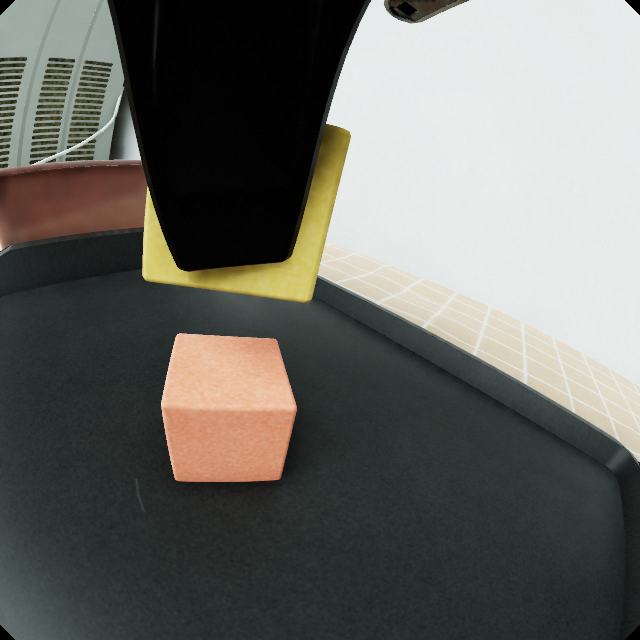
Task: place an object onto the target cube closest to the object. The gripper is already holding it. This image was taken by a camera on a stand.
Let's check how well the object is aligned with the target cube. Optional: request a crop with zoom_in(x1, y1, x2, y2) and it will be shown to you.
zoom_in(90, 210, 380, 500)
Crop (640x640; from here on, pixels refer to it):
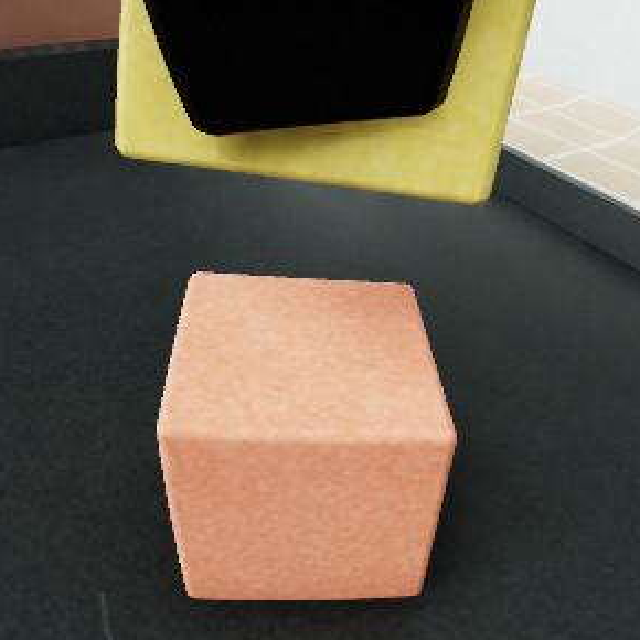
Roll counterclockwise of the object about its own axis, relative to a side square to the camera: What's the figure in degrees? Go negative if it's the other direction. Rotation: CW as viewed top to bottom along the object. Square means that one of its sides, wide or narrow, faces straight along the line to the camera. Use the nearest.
-4
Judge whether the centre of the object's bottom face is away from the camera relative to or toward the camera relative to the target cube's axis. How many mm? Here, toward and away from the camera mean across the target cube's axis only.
0 mm
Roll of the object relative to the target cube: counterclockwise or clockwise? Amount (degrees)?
Clockwise, 7 degrees
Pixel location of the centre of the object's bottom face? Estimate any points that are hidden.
(317, 125)
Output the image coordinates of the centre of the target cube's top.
(304, 342)
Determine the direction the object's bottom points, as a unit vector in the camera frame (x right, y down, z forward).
[-0.22, 0.88, 0.42]
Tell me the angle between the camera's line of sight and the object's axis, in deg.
72 degrees
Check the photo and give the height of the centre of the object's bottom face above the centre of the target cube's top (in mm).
29 mm
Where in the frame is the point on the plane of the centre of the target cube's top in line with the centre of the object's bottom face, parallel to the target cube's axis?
(299, 340)
